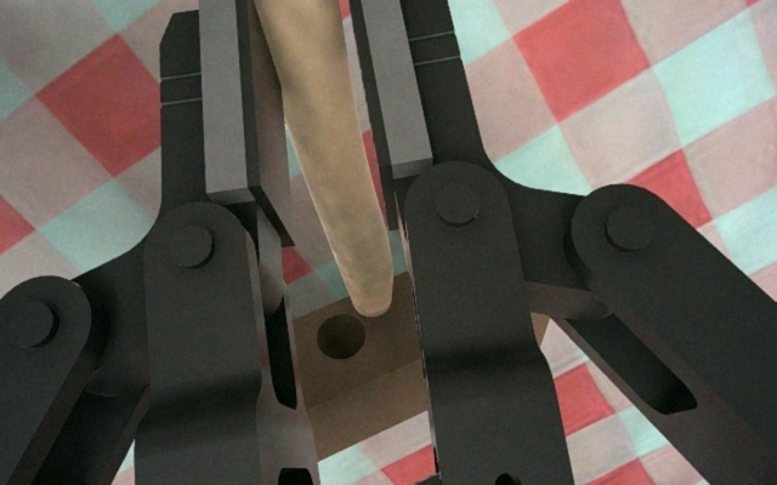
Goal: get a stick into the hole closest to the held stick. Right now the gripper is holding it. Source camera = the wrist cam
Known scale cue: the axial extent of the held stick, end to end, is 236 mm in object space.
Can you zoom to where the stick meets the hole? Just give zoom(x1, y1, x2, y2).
zoom(230, 170, 450, 390)
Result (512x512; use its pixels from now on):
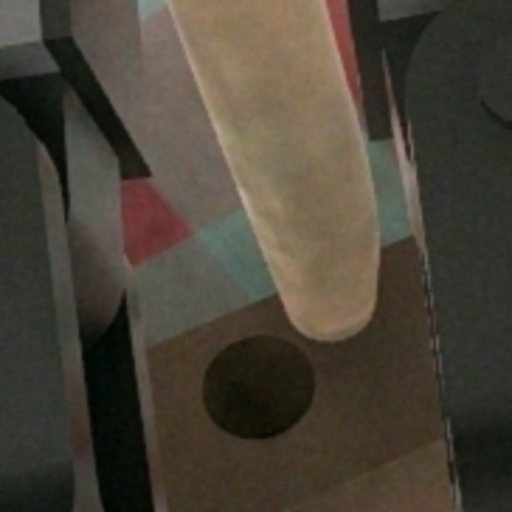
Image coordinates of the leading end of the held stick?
(331, 299)
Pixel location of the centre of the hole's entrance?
(258, 386)
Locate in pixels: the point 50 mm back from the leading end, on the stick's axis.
(291, 115)
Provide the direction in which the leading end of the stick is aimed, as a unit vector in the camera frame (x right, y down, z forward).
[0.06, 0.47, 0.88]
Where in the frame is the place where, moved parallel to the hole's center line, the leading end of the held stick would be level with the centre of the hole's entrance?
(337, 335)
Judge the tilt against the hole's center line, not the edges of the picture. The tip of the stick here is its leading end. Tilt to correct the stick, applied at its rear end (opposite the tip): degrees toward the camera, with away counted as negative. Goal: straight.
-4°
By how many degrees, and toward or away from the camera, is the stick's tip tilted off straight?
4 degrees, away from the camera.
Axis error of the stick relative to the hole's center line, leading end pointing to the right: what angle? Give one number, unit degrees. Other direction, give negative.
+1
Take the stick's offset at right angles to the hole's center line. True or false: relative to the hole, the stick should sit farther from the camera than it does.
False
